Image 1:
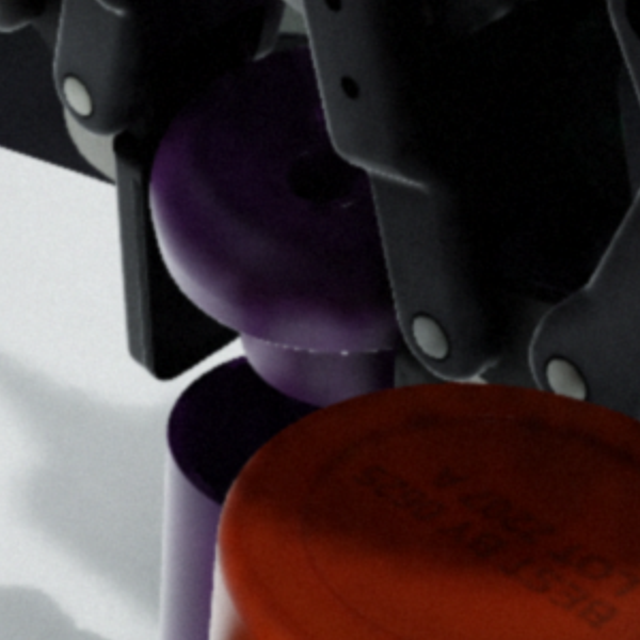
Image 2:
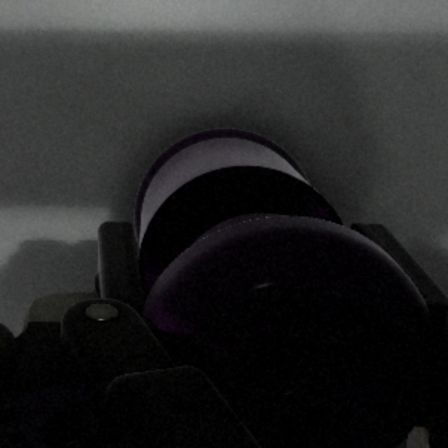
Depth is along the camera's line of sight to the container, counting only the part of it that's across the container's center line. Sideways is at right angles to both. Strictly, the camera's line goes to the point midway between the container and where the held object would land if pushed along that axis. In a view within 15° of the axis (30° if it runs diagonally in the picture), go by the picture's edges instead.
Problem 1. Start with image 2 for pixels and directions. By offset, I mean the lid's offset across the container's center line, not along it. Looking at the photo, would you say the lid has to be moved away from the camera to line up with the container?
Yes
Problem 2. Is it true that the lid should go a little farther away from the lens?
Yes
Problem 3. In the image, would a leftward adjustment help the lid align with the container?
Yes
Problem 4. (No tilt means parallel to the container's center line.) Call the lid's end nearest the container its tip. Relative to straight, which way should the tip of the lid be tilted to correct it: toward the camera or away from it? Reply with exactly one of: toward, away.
away
